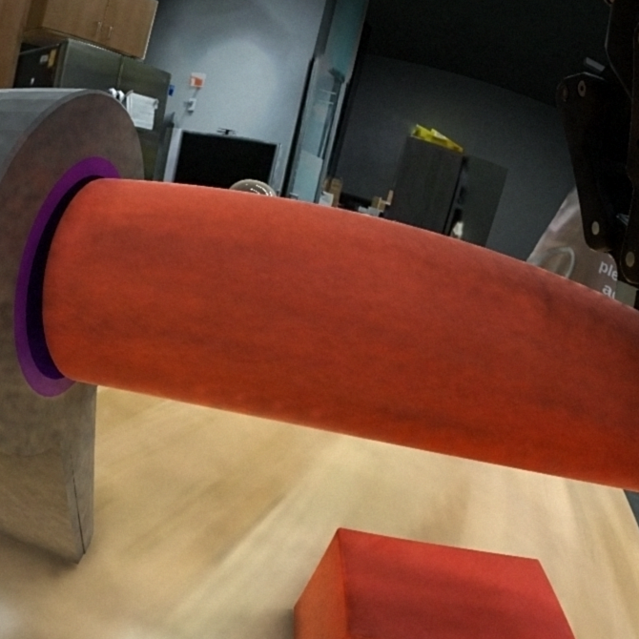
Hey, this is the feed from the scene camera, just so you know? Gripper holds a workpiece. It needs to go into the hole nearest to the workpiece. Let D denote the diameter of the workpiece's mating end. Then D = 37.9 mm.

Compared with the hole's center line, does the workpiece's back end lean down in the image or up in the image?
Up
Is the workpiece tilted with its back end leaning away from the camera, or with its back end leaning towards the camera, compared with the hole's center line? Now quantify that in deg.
Towards, 2.3°
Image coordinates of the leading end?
(93, 279)
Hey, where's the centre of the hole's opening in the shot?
(81, 278)
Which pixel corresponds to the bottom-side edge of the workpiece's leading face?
(79, 380)
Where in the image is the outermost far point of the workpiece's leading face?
(126, 286)
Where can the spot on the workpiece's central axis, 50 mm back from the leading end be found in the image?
(371, 328)
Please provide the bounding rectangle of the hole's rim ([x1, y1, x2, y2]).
[26, 175, 121, 378]
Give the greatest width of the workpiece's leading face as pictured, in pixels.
204 px
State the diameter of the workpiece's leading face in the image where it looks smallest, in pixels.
85 px
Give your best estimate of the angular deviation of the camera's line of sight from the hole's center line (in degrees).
66.9°
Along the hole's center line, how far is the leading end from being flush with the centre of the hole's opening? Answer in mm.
2.3 mm
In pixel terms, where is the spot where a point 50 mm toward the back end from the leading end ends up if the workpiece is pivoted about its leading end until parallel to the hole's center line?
(364, 347)
